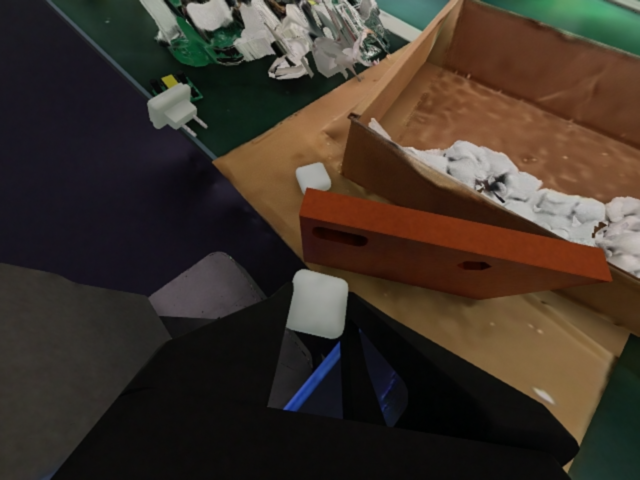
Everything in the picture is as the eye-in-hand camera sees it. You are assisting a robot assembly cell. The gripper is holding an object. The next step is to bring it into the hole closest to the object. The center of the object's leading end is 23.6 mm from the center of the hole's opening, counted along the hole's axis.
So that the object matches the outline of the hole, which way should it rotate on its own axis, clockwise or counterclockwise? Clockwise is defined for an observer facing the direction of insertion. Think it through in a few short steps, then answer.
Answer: Across its leading end, its midline runs from [298, 269] to [344, 281]
Matched to the hole, that would run from [298, 271] to [345, 280]
So it's rolled about 9° clockwise
Final answer: counterclockwise
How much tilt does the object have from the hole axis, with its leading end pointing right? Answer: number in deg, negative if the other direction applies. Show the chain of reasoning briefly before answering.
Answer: Leading end at [322, 275]
30 mm back along its center line: [311, 333]
If it were straight, that would be at [309, 333]
The difference has a component of 1.9 px right
At about 2.05 px/mm, that's 1.9 / 2.05 = 0.9 mm
Its tail end leans asin(0.9 / 30) = 2° that way, so its leading end points left
Final answer: -2
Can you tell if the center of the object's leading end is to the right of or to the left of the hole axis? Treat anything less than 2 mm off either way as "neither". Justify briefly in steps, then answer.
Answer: Leading end at [322, 275], hole at [339, 237]
Gap along the axis ≈ 23.6 mm
Pushed straight in, it lands at [330, 237]
Its miss has a component of 9.0 px left
Scale that way ≈ 1.71 px/mm
Offset = 9.0 / 1.71 = 5.3 mm
Final answer: left
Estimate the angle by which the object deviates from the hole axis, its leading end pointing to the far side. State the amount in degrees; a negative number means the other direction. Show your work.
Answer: If it were straight, the object would be seen about 78° from end-on
It's seen about 67° from end-on
Its tail end leans 78 - 67 = 11° to the near side, so its leading end points to the far side
Final answer: +11
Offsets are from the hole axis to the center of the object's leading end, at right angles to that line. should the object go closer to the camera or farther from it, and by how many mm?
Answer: closer to the camera, 3.5 mm
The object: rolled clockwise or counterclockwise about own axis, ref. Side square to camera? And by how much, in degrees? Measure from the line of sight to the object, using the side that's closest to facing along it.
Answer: clockwise, 9°
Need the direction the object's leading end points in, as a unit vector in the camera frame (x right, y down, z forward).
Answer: [0.17, -0.83, 0.54]
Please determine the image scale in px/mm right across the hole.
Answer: 1.7
